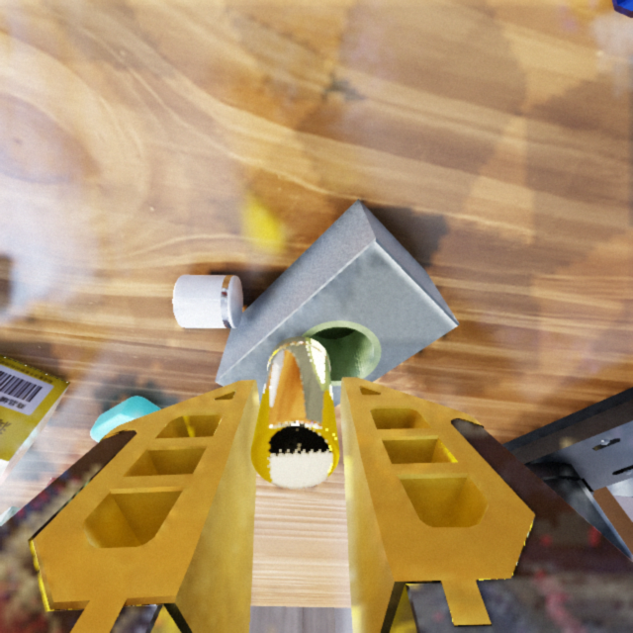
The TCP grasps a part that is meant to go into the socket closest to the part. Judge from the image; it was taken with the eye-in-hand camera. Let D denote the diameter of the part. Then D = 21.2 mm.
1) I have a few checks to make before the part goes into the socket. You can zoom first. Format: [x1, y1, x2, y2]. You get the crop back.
[130, 220, 440, 530]
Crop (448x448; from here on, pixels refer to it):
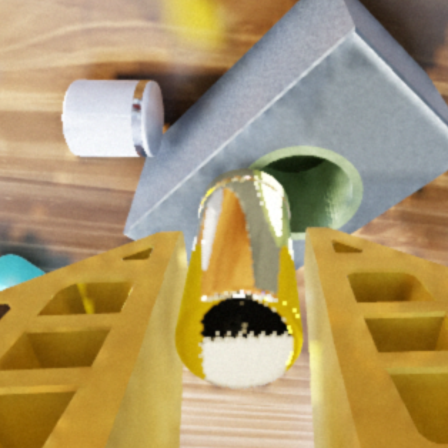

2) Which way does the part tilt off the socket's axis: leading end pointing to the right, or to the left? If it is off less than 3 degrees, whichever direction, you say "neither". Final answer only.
neither

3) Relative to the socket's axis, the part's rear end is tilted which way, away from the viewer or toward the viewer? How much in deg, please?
13 degrees toward

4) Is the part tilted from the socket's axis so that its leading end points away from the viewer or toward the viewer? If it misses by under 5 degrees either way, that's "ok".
away
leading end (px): [244, 208]
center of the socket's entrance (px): [299, 196]
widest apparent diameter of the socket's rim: 106 px
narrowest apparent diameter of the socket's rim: 78 px
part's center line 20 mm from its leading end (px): [243, 261]
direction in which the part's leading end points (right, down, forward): [-0.03, -0.39, 0.92]
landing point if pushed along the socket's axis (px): [245, 195]
